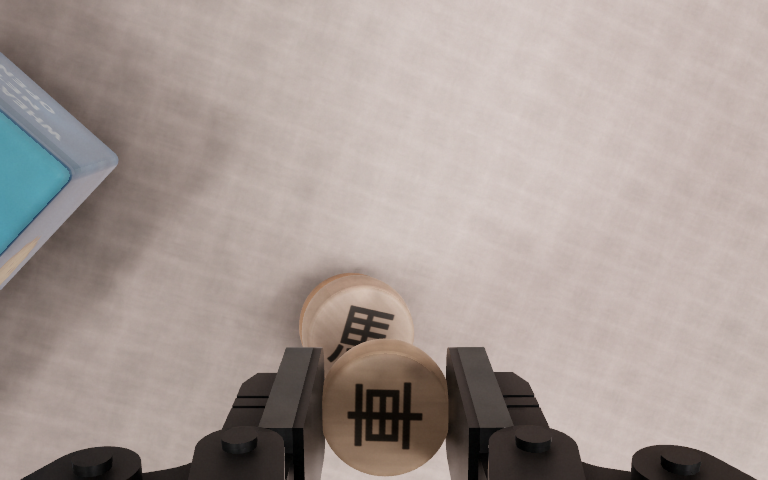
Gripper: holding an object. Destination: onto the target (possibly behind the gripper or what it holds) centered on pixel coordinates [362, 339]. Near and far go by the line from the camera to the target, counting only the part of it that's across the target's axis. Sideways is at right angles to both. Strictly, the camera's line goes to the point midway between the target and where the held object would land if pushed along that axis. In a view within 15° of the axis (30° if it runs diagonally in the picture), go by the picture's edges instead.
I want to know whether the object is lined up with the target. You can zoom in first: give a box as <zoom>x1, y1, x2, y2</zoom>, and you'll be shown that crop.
<zoom>280, 210, 550, 480</zoom>
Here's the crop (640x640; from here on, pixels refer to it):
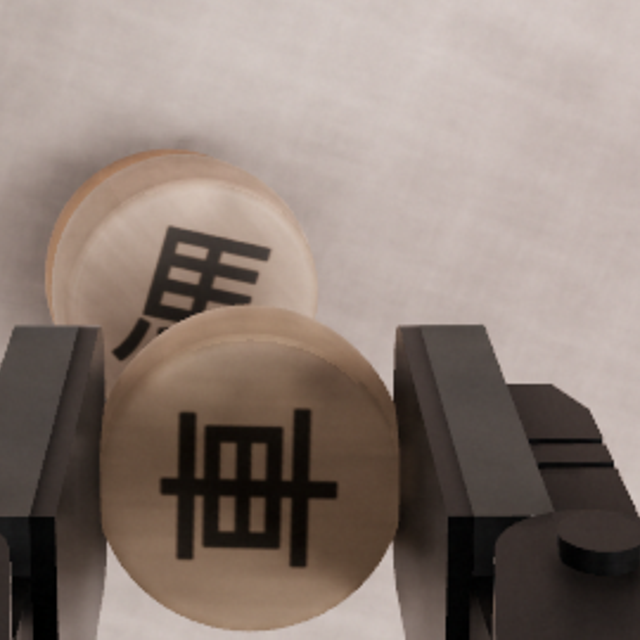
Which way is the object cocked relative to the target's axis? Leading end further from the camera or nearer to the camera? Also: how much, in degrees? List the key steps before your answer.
Leading end at (249, 444)
10 mm back along its center line: (249, 485)
If it were straight, that would be at (277, 494)
The difference has a component of 20.4 px nearer to the camera
At about 11.51 px/mm, that's 20.4 / 11.51 = 1.8 mm
Its rear end leans asin(1.8 / 10) = 10° that way, so its leading end points further from the camera
Answer: Further, 10°
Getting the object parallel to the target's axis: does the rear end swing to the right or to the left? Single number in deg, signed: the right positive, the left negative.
9
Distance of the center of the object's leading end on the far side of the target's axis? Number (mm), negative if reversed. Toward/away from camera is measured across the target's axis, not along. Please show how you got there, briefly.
Leading end at (249, 444), target at (194, 306)
Gap along the axis ≈ 22.3 mm
Pushed straight on, it lands at (198, 350)
Its miss has a component of 40.1 px further from the camera
Scale that way ≈ 9.89 px/mm
Offset = 40.1 / 9.89 = 4.1 mm
Answer: 4.1
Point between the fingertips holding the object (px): (250, 475)
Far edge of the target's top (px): (253, 410)
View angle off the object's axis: 18°
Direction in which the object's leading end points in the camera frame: [0.00, -0.14, 0.99]
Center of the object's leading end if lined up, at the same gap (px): (246, 394)
